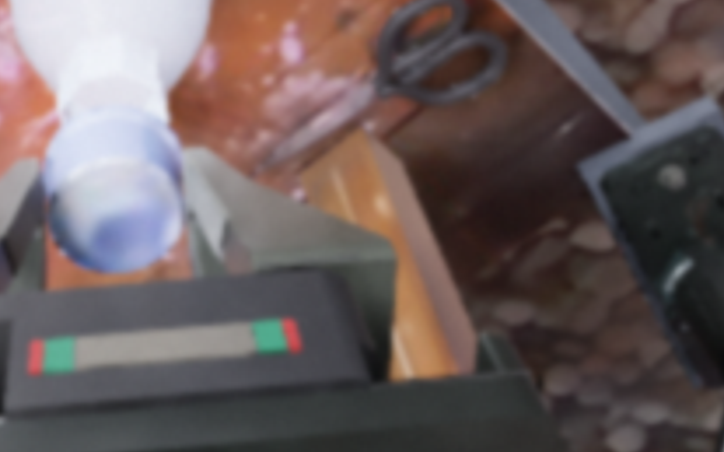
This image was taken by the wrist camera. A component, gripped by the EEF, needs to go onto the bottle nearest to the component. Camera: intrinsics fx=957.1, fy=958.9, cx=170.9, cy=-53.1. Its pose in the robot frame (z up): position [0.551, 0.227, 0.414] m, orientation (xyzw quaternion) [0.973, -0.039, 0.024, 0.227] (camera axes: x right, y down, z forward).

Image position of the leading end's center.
(114, 167)
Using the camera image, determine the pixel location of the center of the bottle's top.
(112, 115)
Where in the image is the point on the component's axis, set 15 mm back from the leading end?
(116, 205)
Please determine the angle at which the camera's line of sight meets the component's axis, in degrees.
33
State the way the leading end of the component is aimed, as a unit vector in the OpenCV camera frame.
[-0.08, -0.34, 0.94]
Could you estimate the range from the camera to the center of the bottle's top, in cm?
23.7 cm
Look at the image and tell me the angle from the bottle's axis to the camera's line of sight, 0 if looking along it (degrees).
36
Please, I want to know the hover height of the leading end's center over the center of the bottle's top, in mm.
12
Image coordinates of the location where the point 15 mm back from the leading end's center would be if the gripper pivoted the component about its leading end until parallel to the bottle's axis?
(115, 211)
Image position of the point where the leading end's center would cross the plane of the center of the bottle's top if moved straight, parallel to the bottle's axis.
(113, 134)
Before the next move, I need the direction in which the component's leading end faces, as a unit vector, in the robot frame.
[-0.03, -0.10, -0.99]
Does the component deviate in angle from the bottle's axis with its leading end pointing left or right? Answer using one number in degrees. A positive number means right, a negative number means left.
-1
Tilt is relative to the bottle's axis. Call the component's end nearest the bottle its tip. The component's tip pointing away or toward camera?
away
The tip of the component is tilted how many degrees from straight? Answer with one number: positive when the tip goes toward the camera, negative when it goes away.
-6°
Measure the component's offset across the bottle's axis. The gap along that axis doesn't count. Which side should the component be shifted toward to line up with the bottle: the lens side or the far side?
the lens side
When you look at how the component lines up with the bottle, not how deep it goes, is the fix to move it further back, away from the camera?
No
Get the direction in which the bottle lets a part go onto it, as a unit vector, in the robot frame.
[0.00, 0.00, -1.00]
